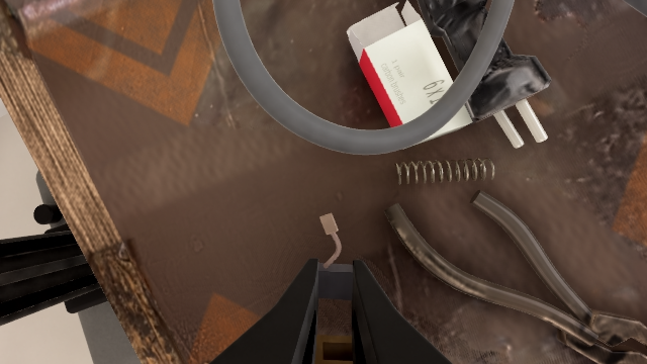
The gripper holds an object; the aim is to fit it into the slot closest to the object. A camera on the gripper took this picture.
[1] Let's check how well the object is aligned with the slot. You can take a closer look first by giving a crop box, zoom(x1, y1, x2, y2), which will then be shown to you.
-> zoom(220, 144, 440, 364)
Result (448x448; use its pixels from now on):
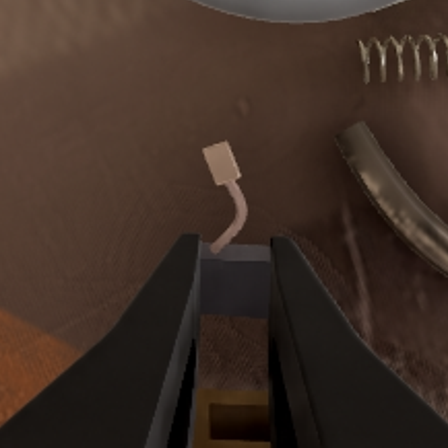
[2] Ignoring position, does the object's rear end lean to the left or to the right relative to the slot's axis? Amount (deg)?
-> 1 degree left
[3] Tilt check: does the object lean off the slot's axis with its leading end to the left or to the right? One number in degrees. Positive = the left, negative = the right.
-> -1
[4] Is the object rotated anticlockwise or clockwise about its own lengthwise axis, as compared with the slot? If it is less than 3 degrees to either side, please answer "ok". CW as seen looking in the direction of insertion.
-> clockwise
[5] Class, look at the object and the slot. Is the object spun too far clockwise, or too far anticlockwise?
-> clockwise
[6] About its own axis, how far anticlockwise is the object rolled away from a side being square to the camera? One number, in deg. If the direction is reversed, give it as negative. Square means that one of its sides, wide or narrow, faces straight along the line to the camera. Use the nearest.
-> -6
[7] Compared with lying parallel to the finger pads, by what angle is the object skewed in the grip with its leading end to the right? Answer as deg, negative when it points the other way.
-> 2
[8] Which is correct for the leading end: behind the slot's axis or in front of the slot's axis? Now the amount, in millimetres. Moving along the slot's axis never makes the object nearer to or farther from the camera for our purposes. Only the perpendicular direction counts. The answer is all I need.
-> 1.7 mm behind
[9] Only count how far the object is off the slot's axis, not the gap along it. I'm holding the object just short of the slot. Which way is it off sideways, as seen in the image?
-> Left.
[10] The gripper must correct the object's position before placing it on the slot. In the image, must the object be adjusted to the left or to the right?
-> To the right
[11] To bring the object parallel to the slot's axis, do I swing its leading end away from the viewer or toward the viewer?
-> away
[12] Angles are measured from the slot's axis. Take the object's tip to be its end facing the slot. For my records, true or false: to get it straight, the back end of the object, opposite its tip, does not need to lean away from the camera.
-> True
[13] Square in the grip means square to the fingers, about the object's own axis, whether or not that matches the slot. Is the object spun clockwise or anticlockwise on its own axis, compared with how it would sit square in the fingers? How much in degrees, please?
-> 6 degrees clockwise
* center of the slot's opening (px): (253, 422)
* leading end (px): (234, 308)
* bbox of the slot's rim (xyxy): [206, 403, 300, 443]
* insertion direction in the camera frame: [0.01, 0.94, 0.35]
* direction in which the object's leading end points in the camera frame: [0.02, 0.96, 0.29]
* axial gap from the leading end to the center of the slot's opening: 21.6 mm
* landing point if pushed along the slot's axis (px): (233, 414)
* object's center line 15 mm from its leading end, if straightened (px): (235, 226)
